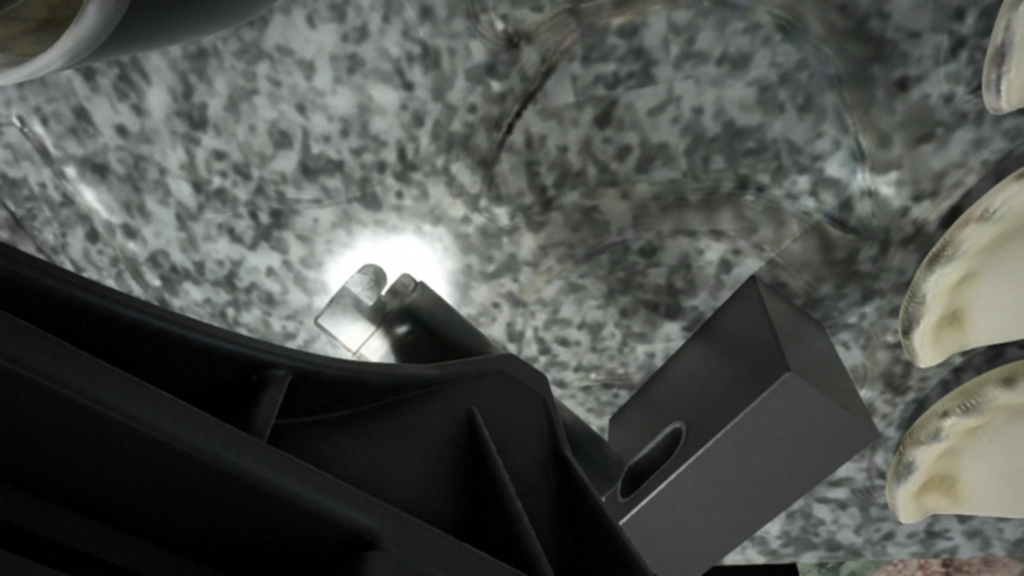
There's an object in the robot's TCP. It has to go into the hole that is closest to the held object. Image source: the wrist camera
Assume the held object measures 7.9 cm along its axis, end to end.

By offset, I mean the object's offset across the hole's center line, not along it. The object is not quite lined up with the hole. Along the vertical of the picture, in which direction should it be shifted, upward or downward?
Upward
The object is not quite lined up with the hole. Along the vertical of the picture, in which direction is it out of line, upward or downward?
Downward
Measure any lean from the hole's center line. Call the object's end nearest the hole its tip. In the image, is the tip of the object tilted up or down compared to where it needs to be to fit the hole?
down
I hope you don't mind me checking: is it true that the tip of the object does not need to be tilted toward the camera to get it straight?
No
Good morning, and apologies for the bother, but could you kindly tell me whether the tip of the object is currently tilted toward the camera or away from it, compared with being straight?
Away
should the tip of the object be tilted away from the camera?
no
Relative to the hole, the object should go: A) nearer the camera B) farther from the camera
B
